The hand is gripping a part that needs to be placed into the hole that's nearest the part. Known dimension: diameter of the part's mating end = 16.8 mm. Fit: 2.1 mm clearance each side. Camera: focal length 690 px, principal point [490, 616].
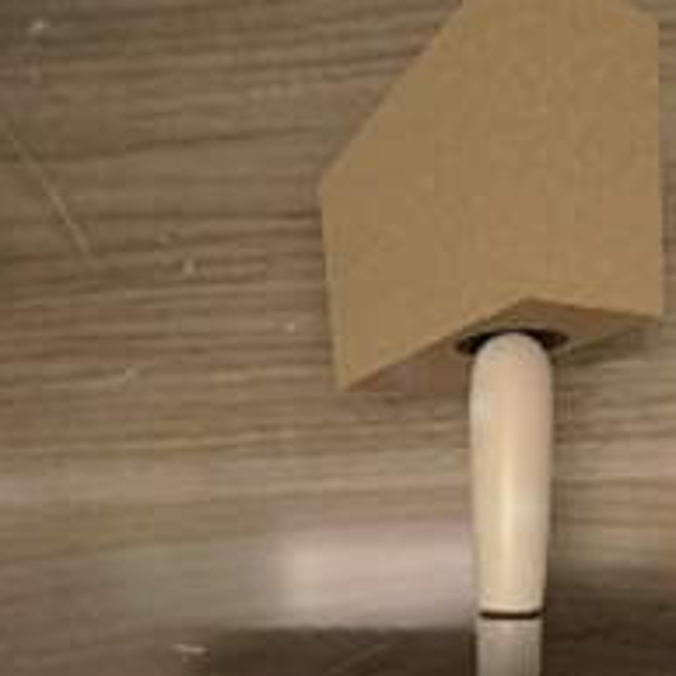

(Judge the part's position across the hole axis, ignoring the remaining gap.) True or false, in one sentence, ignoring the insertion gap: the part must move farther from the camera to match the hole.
True, it must move farther from the camera.

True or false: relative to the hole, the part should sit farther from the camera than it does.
True

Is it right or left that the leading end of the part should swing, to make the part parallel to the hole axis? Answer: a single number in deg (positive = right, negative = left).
-3.9

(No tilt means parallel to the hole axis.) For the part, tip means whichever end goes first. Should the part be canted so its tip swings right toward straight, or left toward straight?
Left
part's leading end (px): [512, 334]
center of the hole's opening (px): [511, 344]
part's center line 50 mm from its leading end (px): [509, 585]
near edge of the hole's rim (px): [510, 331]
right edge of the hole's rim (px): [559, 340]
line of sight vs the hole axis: 76.9°
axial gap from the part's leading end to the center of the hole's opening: 1.6 mm
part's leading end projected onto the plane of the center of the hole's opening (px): [512, 326]
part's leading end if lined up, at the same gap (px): [511, 351]
